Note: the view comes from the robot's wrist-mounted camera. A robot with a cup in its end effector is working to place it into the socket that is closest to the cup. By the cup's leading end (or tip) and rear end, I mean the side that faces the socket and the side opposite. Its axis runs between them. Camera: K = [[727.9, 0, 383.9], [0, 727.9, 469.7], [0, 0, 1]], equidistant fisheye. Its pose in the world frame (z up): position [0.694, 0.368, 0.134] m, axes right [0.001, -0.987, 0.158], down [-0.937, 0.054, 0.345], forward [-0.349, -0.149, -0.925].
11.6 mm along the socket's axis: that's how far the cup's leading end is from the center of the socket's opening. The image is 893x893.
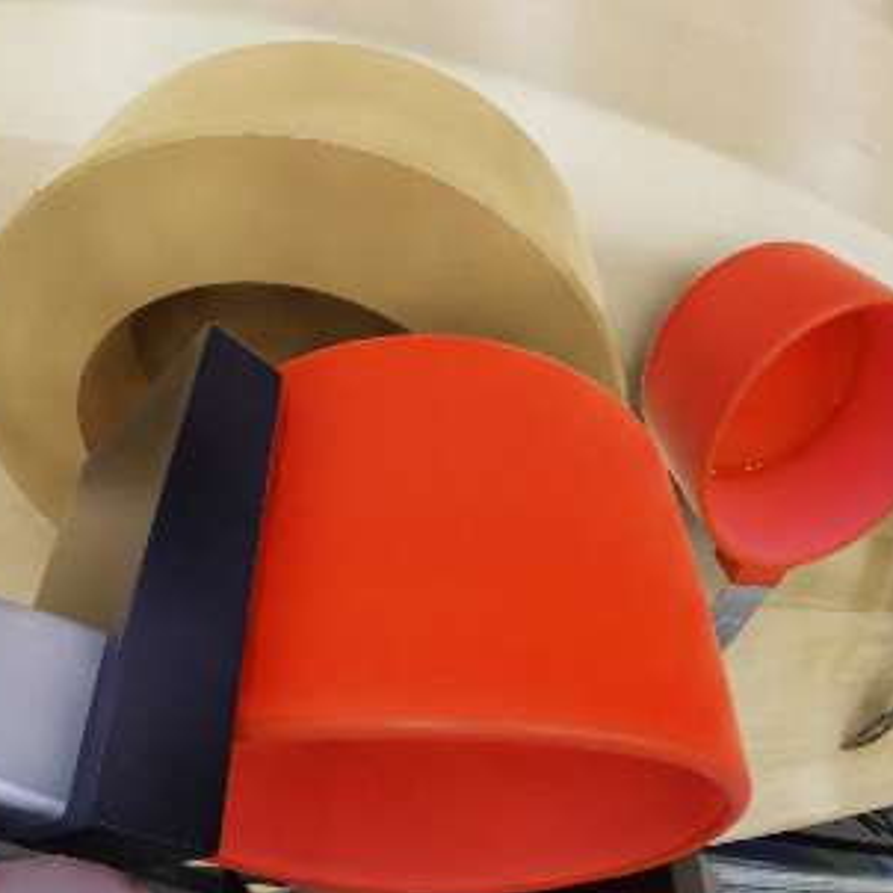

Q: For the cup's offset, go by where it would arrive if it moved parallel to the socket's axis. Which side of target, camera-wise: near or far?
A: Near.

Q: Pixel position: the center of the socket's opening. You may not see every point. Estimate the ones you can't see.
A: (276, 459)

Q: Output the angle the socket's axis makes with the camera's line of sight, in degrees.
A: 48 degrees

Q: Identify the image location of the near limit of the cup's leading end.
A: (479, 326)

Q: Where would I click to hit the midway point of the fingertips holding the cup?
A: (418, 540)

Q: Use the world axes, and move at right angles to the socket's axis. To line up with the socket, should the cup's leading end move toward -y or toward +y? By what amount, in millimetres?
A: +y, 18.0 mm

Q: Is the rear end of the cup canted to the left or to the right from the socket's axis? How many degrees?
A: right, 1 degree

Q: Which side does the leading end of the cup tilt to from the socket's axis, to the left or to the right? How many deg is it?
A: left, 1 degree

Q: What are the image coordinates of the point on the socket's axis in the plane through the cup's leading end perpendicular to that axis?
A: (258, 533)

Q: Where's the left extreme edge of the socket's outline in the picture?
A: (79, 429)

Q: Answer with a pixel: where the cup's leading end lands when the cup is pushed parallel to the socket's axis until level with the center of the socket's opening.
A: (429, 436)

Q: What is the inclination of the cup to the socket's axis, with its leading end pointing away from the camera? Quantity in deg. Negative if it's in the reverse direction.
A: 0

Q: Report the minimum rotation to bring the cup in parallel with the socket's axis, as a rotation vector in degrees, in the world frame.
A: [-1, 0, -1]

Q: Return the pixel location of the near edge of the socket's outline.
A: (285, 282)

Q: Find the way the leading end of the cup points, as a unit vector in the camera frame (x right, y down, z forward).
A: [0.05, -0.74, 0.67]

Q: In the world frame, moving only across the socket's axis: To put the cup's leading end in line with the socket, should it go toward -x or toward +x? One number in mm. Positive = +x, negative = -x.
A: -4.3

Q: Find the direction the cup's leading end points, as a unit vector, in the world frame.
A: [0.45, -0.19, -0.87]

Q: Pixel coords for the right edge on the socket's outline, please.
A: (483, 491)

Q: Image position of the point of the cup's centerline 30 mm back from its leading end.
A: (418, 787)

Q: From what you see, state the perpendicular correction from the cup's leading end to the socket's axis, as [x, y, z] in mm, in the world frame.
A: [-4.3, 18.0, -6.8]

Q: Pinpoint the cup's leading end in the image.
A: (425, 513)
